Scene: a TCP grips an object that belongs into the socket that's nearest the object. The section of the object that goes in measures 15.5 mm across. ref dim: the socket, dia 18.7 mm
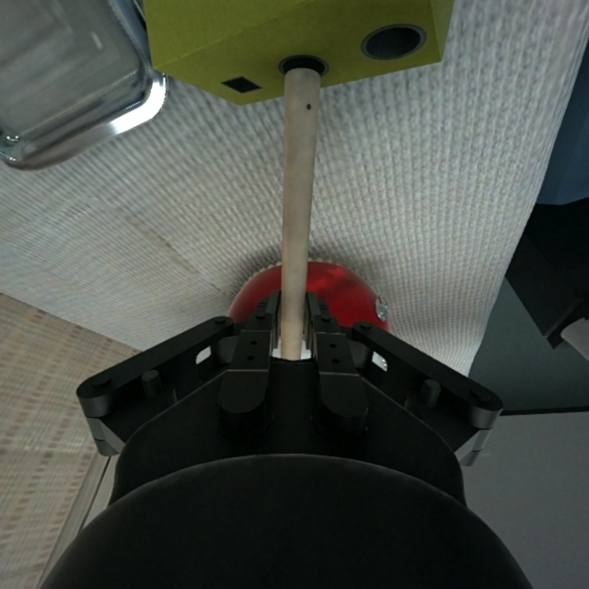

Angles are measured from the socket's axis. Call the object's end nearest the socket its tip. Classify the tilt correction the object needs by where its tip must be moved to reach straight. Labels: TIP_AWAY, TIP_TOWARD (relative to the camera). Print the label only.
TIP_AWAY

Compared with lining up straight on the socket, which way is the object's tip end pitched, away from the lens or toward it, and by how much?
Toward the lens, 6°

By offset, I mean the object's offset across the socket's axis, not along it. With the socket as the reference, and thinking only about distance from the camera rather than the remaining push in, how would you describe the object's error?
Closer to the camera than the target

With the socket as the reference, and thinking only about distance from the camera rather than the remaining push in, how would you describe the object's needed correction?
Further from the camera

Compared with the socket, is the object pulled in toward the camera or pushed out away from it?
Pulled in
